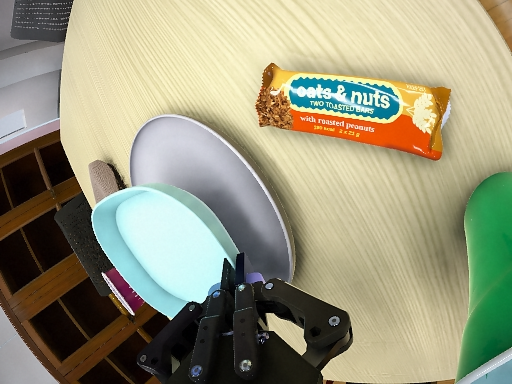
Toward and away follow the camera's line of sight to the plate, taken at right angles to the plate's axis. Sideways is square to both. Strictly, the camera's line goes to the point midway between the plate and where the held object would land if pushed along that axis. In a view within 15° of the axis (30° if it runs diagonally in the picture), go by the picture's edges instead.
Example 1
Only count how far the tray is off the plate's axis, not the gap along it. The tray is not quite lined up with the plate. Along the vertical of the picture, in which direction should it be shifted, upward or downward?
Upward
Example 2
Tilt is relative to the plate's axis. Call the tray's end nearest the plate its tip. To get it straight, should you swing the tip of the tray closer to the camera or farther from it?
closer
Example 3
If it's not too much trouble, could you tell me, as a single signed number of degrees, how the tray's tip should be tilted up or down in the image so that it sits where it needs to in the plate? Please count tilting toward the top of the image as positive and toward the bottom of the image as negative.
-11°
